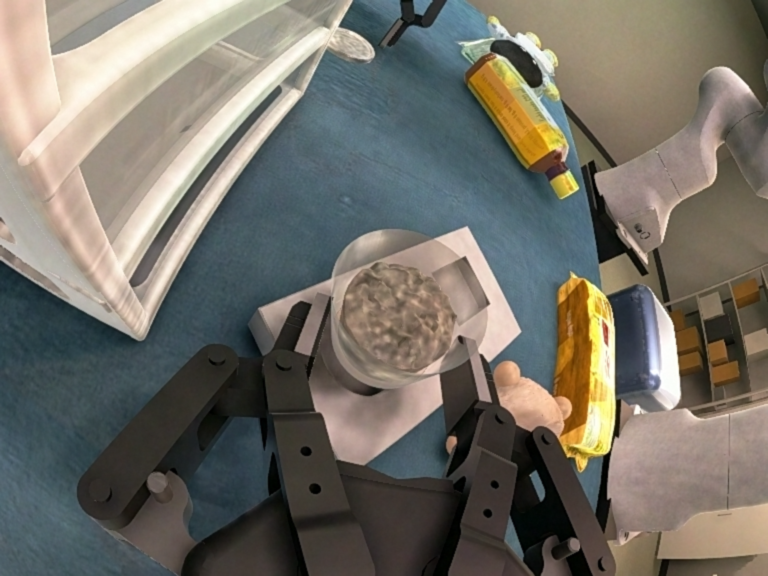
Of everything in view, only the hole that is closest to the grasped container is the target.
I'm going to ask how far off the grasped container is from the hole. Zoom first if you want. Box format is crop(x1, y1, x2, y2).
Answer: crop(280, 230, 480, 430)
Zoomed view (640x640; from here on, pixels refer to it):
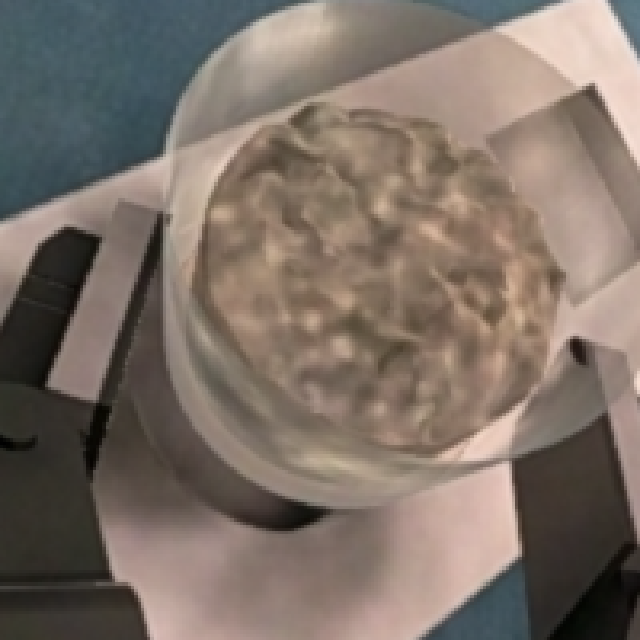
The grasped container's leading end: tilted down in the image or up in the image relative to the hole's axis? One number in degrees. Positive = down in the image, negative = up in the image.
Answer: 16
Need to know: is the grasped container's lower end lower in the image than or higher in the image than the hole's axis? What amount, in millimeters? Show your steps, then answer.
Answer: Leading end at (330, 348), hole at (285, 363)
Gap along the axis ≈ 12.9 mm
Pushed straight in, it lands at (286, 365)
Its miss has a component of 2.2 px down in the image
Scale that way ≈ 6.61 px/mm
Offset = 2.2 / 6.61 = 0.3 mm
=> lower, 0.3 mm
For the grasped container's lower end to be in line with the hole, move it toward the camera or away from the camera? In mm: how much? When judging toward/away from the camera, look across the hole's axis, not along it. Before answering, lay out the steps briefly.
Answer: Leading end at (330, 348), hole at (285, 363)
Gap along the axis ≈ 12.9 mm
Pushed straight in, it lands at (286, 365)
Its miss has a component of 0.2 px away from the camera
Scale that way ≈ 5.72 px/mm
Offset = 0.2 / 5.72 = 0.0 mm
=> 0.0 mm
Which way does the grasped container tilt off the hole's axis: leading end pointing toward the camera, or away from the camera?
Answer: away
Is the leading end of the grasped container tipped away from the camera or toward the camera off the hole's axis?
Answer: away
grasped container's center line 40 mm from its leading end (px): (430, 203)
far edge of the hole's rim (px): (411, 314)
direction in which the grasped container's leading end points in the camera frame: [-0.28, 0.52, 0.80]
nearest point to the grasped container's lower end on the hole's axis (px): (329, 346)
